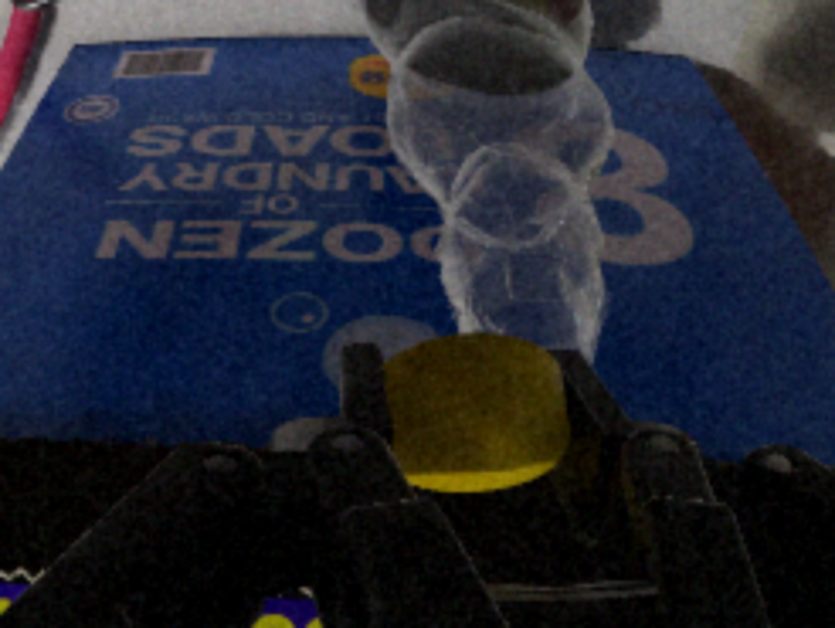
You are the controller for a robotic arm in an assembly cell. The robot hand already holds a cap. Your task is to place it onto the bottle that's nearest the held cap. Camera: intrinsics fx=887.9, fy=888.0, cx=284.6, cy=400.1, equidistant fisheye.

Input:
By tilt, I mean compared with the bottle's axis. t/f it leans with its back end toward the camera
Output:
false
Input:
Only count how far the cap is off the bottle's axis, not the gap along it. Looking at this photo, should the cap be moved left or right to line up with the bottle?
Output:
It should be moved right.
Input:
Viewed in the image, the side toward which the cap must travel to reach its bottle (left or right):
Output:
Right
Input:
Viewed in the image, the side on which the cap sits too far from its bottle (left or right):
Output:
Left
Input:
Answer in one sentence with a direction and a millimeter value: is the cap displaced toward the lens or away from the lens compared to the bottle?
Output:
It is displaced 12.5 mm toward the lens.
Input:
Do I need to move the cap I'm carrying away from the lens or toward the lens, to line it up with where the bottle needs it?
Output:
I need to move it away from the lens.
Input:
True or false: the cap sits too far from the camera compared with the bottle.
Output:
False
